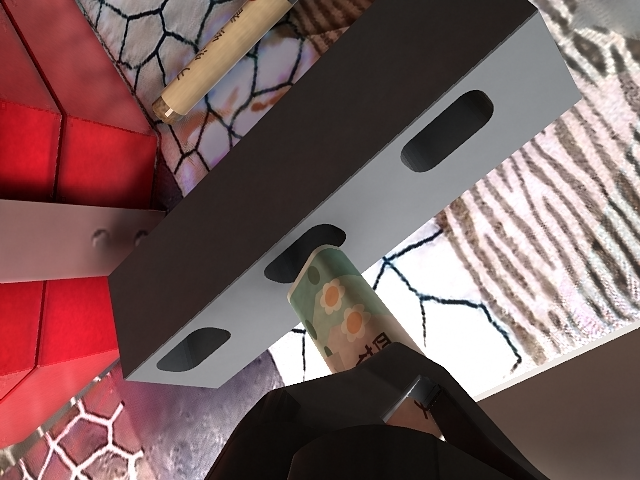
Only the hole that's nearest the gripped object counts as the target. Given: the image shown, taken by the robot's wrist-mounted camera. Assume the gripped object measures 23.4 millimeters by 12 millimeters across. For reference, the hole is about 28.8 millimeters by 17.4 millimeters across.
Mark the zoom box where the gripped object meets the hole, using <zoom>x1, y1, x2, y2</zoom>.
<zoom>90, 110, 460, 480</zoom>
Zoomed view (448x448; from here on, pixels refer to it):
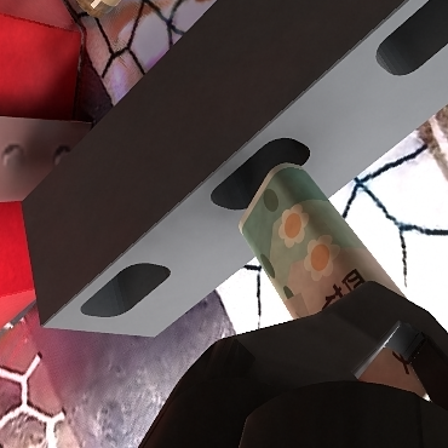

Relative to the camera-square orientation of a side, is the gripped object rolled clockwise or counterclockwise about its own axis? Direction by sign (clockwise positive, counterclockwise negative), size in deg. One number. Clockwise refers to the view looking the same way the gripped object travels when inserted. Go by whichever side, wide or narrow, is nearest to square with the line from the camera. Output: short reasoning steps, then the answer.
Across its leading end, its midline runs from (250, 233) to (293, 162)
Square to the camera, that would run from (233, 224) to (308, 173)
So it's rolled about 33° counterclockwise
Final answer: -33

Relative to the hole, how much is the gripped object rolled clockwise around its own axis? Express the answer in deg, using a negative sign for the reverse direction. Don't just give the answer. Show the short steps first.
Across its leading end, its midline runs from (250, 233) to (293, 162)
Matched to the hole, that would run from (243, 231) to (299, 164)
So it's rolled about 12° counterclockwise
Final answer: -12

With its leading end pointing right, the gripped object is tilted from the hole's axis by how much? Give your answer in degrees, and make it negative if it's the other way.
-8

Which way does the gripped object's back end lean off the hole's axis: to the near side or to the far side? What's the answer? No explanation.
Near side

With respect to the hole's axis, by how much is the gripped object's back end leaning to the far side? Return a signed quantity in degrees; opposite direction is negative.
-12

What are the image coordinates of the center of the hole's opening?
(260, 175)

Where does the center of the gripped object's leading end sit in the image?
(271, 198)

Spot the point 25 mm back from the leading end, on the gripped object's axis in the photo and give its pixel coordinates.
(316, 264)

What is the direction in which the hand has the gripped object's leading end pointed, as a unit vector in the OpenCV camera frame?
[-0.43, -0.56, 0.71]

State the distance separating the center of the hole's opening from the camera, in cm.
16.9 cm

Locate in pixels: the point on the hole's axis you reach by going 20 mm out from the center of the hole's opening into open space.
(287, 237)

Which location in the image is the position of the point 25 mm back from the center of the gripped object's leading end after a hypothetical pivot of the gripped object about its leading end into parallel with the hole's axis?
(308, 281)

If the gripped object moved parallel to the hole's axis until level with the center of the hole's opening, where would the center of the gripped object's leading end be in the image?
(260, 175)
